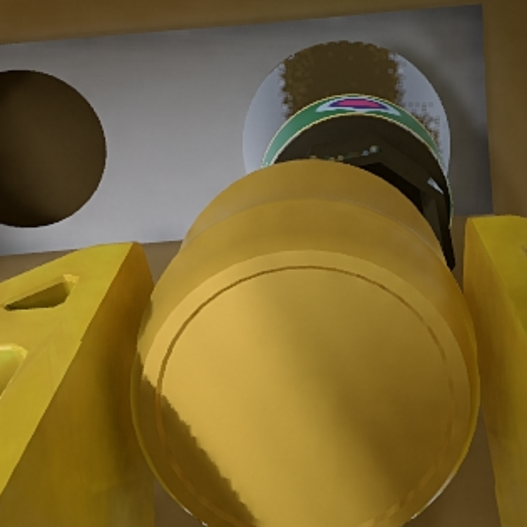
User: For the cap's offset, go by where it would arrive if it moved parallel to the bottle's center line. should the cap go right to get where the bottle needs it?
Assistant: yes
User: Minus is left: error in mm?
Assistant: -6.8 mm
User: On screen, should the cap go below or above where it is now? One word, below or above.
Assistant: above
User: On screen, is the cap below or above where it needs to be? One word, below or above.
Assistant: below
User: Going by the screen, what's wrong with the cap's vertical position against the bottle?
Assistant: It's low
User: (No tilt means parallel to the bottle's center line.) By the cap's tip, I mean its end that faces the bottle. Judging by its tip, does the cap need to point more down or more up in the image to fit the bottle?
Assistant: down
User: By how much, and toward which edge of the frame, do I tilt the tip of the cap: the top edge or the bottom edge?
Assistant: 3° toward the bottom edge
